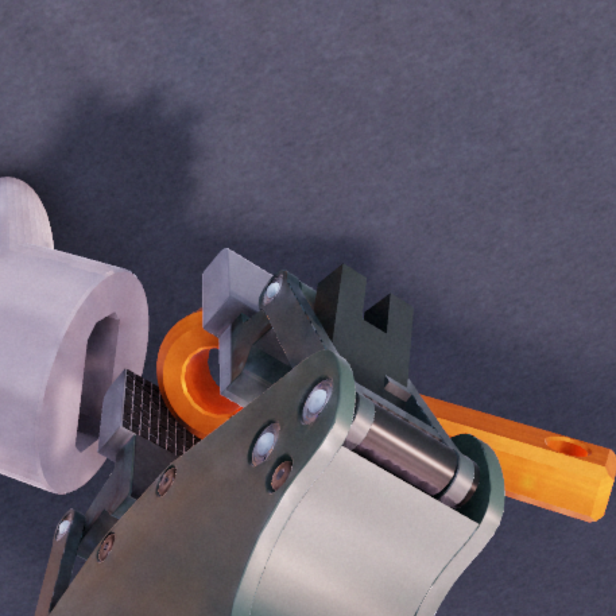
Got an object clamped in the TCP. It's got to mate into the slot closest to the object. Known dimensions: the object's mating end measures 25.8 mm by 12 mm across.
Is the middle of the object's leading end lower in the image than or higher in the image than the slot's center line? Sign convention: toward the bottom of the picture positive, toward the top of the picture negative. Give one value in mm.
-9.0
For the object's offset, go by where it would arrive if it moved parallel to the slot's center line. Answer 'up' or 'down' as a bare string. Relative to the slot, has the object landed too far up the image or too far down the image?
up
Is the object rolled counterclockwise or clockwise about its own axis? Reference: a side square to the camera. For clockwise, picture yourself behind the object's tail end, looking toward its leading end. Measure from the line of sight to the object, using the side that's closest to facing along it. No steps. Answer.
Counterclockwise
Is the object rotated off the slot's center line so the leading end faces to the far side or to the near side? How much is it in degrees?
1° to the far side
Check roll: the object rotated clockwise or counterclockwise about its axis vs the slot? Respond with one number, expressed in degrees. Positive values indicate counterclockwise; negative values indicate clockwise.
-2
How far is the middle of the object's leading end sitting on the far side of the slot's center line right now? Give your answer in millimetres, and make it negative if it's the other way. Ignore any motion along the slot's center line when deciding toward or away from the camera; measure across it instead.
4.3
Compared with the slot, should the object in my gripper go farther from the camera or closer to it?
It should go closer to the camera.
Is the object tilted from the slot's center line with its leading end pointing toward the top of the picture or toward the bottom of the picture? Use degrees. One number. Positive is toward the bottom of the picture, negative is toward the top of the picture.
0
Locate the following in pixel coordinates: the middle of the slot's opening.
(97, 382)
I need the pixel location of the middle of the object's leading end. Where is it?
(165, 354)
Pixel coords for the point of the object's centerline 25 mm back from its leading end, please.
(288, 391)
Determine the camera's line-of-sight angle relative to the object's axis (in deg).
69
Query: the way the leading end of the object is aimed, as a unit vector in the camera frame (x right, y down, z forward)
[-0.88, -0.25, 0.41]
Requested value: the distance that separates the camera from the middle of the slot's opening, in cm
22.4 cm
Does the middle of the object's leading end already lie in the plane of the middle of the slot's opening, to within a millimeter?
No
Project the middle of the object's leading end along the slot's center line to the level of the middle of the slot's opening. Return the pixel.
(119, 340)
